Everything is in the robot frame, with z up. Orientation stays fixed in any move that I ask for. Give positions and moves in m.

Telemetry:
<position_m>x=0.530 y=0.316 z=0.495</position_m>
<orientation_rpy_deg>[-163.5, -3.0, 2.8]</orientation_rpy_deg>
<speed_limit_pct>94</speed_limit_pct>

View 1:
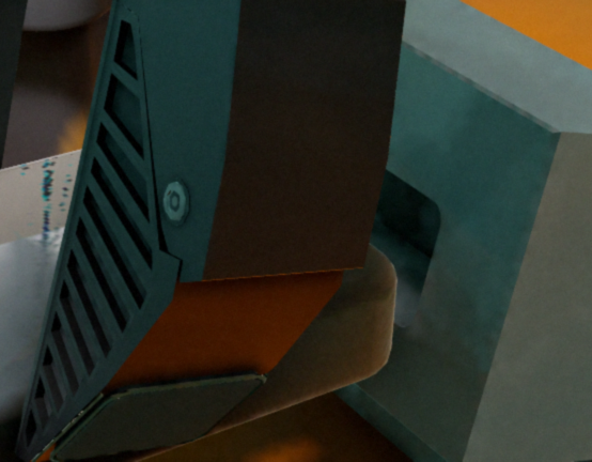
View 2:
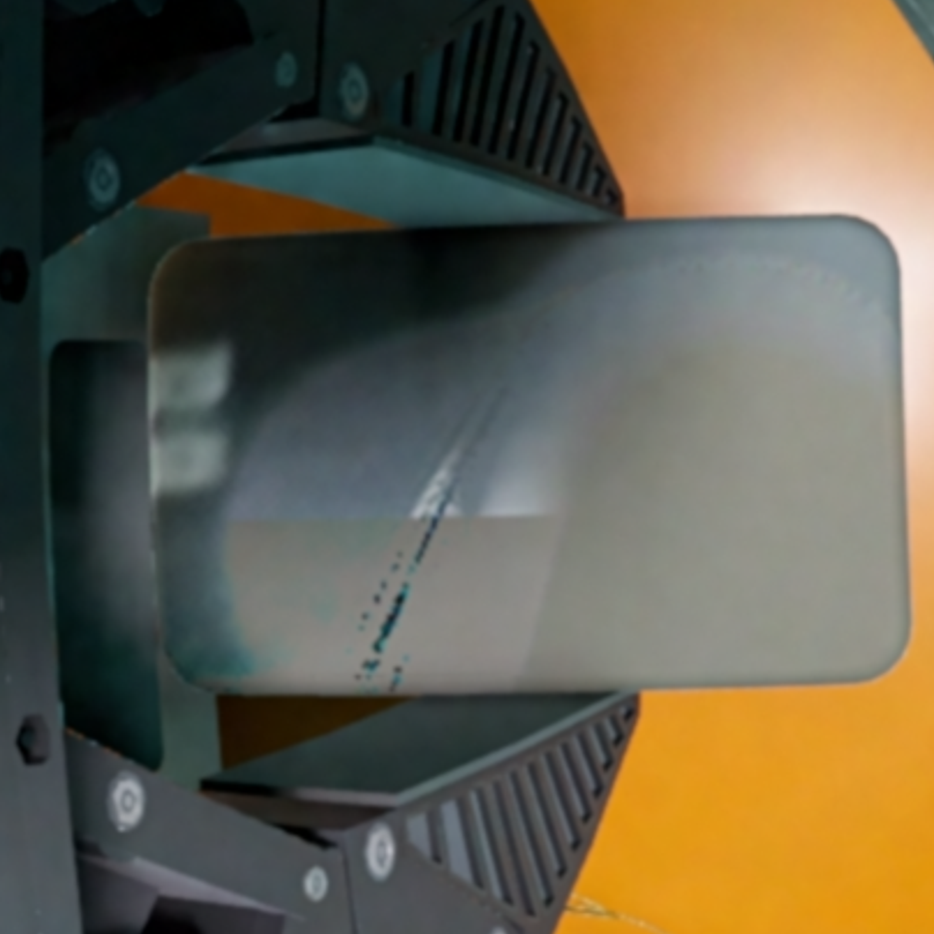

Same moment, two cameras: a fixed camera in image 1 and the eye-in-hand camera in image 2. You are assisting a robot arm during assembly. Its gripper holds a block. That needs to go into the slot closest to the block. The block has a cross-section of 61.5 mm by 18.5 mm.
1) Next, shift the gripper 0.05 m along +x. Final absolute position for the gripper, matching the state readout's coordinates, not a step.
x=0.580 y=0.316 z=0.495
